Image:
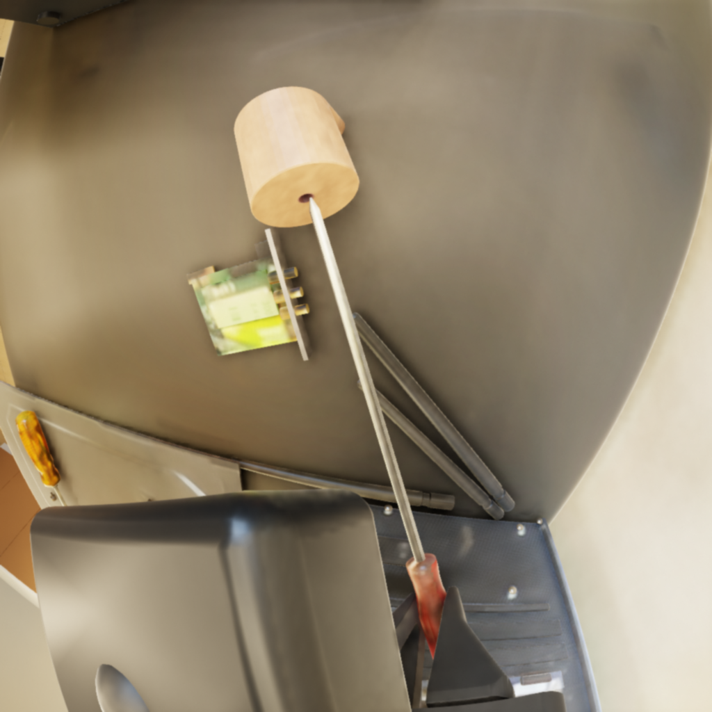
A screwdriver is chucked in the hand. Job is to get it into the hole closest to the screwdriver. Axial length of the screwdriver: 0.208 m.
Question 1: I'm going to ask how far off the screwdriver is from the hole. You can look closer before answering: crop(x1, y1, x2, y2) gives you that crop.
crop(280, 180, 380, 280)
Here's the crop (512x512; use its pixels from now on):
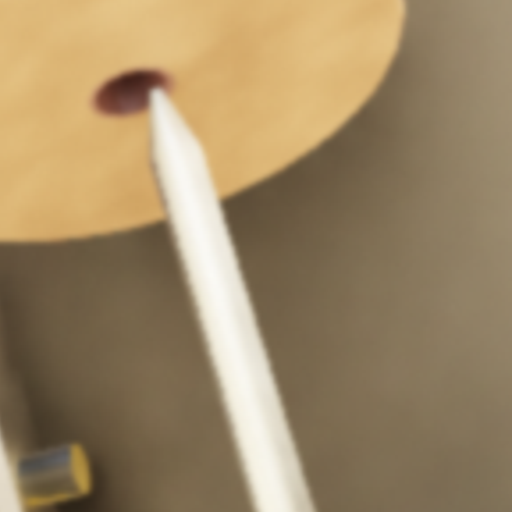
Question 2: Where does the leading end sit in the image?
(155, 91)
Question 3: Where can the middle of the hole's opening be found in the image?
(132, 92)
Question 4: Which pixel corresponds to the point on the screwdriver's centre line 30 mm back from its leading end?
(262, 444)
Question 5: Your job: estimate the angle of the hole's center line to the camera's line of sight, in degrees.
57°
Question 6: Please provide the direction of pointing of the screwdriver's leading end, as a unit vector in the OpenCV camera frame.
[-0.29, -0.96, 0.05]
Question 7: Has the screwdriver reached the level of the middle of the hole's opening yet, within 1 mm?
yes
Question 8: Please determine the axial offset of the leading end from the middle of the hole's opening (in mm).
1 mm
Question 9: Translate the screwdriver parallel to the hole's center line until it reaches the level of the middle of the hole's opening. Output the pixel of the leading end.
(154, 86)
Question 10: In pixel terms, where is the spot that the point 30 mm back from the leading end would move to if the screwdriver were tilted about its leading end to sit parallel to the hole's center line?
(264, 434)
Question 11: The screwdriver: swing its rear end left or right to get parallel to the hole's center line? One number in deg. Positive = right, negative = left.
1
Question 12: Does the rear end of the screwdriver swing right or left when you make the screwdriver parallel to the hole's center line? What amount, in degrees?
right, 1°
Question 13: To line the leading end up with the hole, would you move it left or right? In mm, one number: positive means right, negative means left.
-2
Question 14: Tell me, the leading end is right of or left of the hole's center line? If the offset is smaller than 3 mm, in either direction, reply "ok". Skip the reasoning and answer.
ok
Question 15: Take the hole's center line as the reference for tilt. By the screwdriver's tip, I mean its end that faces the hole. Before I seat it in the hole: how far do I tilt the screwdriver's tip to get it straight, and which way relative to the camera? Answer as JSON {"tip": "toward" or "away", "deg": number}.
{"tip": "away", "deg": 4}
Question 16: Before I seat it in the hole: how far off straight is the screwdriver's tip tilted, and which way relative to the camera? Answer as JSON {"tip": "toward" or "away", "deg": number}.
{"tip": "toward", "deg": 4}
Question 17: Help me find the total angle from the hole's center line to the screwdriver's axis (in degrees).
4°
